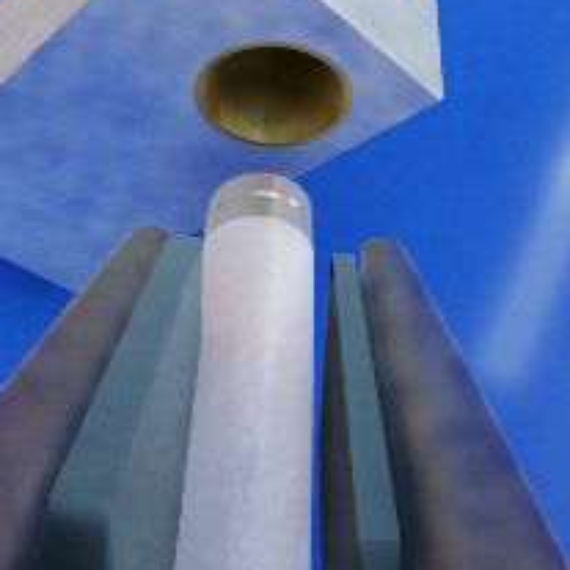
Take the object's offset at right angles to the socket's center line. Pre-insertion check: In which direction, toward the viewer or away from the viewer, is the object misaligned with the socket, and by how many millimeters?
Away from the viewer, 10.3 mm
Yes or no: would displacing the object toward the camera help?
Yes
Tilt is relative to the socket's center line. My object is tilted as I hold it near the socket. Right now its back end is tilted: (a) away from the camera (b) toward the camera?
b
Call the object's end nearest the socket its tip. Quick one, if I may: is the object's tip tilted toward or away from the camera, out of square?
Away
